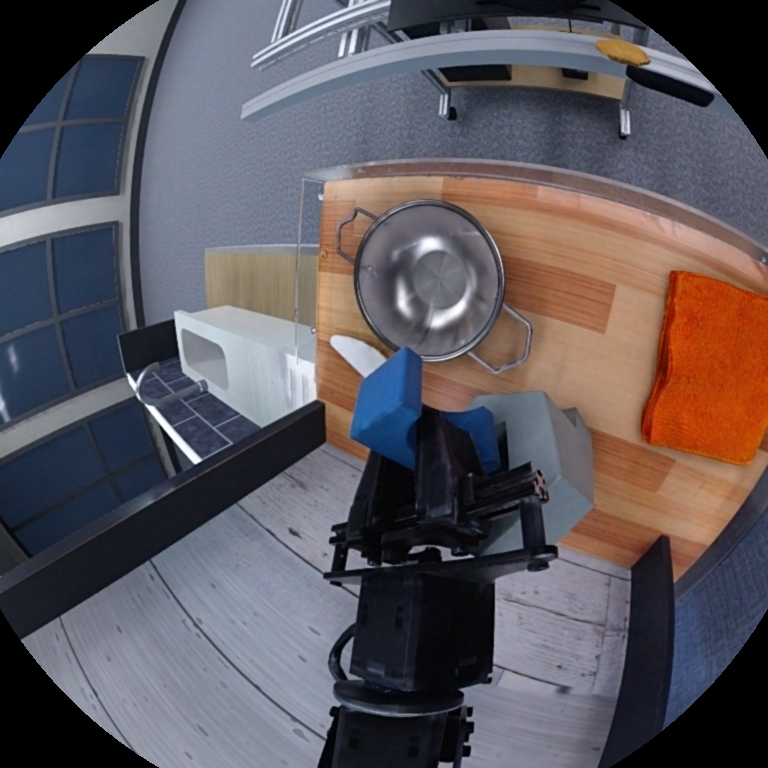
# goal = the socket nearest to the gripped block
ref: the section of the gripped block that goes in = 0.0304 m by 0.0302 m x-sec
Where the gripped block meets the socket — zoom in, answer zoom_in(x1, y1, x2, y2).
zoom_in(310, 330, 570, 590)
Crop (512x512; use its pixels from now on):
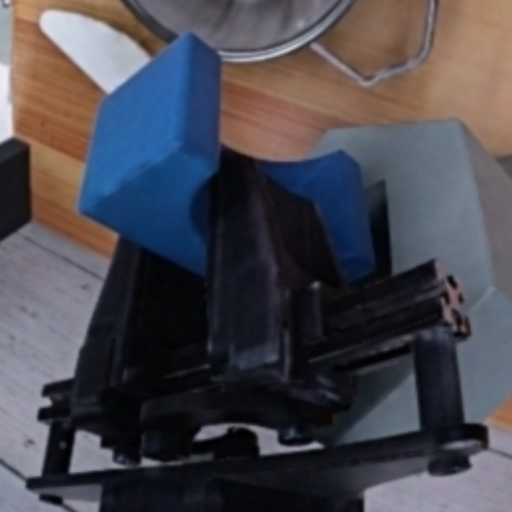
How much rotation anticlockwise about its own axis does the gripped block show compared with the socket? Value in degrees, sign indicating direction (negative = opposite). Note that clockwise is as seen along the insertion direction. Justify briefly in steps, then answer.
Across its leading end, its midline runs from [270, 260] to [370, 214]
Matched to the socket, that would run from [270, 258] to [371, 216]
So it's rolled about 2° anticlockwise
=> 2
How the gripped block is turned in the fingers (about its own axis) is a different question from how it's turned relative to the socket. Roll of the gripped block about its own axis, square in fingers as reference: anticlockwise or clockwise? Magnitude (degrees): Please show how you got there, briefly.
Across its leading end, its midline runs from [270, 260] to [370, 214]
Square in the fingers, that would run from [270, 259] to [370, 215]
So it's rolled about 1° anticlockwise
=> Anticlockwise, 1 deg
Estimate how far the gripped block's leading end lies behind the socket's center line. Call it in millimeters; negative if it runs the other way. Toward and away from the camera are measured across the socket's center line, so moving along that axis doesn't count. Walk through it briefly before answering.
Leading end at [318, 238], socket at [331, 261]
Gap along the axis ≈ 5.4 mm
Pushed straight in, it lands at [332, 248]
Its miss has a component of 7.3 px away from the viewer
Scale that way ≈ 2.65 px/mm
Offset = 7.3 / 2.65 = 2.8 mm
=> 2.8
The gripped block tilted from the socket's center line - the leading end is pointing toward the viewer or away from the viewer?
Away
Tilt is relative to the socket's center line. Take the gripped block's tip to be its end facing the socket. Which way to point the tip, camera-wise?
Toward the camera.
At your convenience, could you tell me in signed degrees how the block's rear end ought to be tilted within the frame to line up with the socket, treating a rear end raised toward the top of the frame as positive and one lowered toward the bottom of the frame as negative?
+2°
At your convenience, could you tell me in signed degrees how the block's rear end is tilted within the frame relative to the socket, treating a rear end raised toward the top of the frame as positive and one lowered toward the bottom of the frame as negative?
-2°
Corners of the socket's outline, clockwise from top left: [281, 230], [385, 177], [395, 300], [274, 344]
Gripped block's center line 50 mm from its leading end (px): [169, 140]
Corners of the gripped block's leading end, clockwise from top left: [268, 212], [362, 163], [379, 270], [272, 313]
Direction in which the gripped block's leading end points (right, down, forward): [0.75, 0.51, 0.43]
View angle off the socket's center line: 48 deg
